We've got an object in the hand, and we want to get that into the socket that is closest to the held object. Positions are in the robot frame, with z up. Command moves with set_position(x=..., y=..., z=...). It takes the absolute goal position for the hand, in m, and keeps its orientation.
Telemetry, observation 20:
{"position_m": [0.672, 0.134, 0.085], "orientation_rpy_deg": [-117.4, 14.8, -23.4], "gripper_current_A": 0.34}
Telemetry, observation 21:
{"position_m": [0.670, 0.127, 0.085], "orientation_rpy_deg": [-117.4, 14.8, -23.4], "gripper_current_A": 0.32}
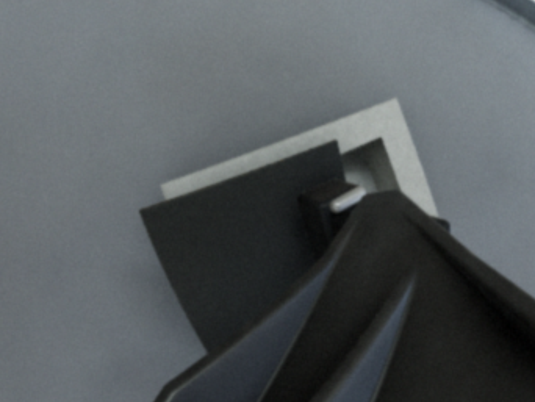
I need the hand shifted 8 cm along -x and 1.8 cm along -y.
set_position(x=0.590, y=0.109, z=0.085)
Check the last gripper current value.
0.32 A
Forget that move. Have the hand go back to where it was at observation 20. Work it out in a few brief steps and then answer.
Now at [0.670, 0.127, 0.085]
Move by [0.002, 0.007, 0.000]
x: 0.670 + 0.002 = 0.672
y: 0.127 + 0.007 = 0.134
z: 0.085 + 0.000 = 0.085
Answer: set_position(x=0.672, y=0.134, z=0.085)
